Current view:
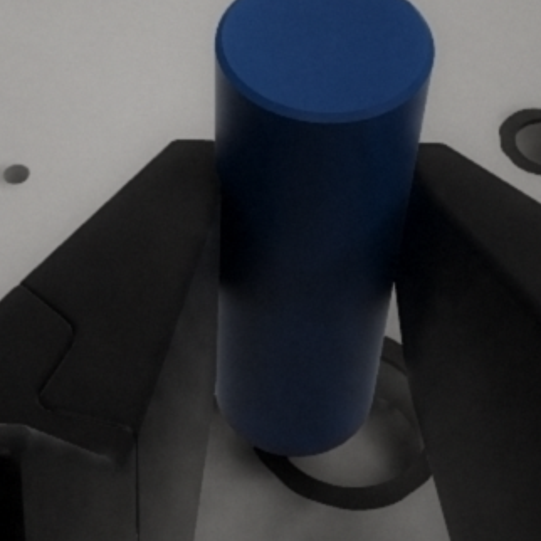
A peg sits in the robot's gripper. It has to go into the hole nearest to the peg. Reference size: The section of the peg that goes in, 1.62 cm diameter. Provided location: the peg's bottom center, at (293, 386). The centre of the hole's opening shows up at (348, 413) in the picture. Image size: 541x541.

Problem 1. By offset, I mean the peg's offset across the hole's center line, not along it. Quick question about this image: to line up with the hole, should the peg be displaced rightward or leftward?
It should be displaced rightward.

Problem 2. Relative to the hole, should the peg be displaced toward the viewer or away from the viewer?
Away from the viewer

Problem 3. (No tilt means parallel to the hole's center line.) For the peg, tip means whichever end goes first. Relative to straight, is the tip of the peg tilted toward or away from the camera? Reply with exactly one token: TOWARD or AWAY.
AWAY

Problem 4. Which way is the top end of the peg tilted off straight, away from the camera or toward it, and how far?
Toward the camera, 2 degrees

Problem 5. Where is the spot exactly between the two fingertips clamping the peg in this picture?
(289, 196)

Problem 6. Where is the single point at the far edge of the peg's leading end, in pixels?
(300, 320)

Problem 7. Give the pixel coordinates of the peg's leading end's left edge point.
(215, 377)

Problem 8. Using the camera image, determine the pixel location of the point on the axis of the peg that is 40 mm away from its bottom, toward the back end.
(315, 124)

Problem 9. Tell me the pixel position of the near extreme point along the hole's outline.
(343, 487)

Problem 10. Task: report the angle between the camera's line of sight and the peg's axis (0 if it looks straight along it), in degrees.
31°

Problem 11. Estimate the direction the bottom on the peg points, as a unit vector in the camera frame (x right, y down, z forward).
[0.01, 0.68, 0.73]

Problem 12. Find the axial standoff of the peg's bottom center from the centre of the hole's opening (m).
0.0067 m

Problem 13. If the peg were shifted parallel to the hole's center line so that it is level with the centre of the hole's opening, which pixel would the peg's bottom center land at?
(291, 421)
